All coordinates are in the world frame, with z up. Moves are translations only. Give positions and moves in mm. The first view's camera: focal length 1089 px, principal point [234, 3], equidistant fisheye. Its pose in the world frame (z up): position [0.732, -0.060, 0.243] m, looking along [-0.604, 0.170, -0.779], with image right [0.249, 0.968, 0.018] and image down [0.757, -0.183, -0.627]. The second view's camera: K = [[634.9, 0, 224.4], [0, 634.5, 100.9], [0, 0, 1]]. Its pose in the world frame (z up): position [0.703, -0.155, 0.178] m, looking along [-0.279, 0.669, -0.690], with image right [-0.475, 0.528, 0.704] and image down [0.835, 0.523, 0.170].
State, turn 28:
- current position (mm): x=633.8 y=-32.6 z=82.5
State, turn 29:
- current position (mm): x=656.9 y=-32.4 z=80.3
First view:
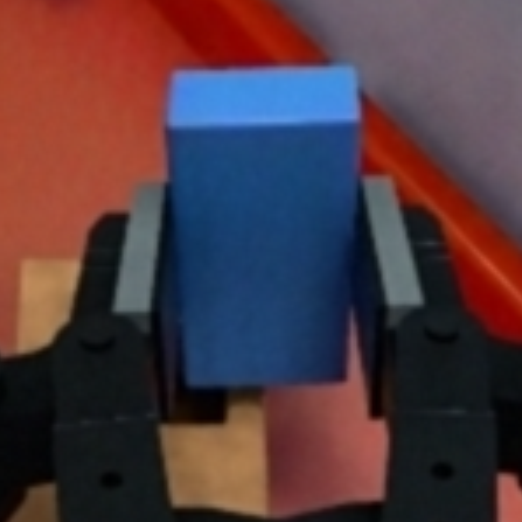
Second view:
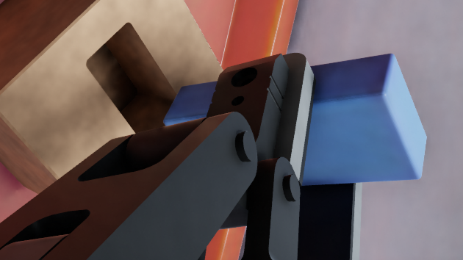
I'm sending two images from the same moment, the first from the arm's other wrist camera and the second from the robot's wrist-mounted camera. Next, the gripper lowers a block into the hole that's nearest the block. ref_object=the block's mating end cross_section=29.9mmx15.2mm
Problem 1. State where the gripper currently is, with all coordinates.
x=656.9 y=-32.4 z=80.3

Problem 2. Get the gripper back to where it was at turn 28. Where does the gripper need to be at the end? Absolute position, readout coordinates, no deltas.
x=633.8 y=-32.6 z=82.5

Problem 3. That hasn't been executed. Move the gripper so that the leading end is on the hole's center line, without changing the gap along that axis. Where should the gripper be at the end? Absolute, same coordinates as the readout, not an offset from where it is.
x=654.4 y=-55.6 z=80.3

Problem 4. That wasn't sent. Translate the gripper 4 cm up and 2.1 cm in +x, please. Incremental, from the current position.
x=21.0 y=0.0 z=40.0
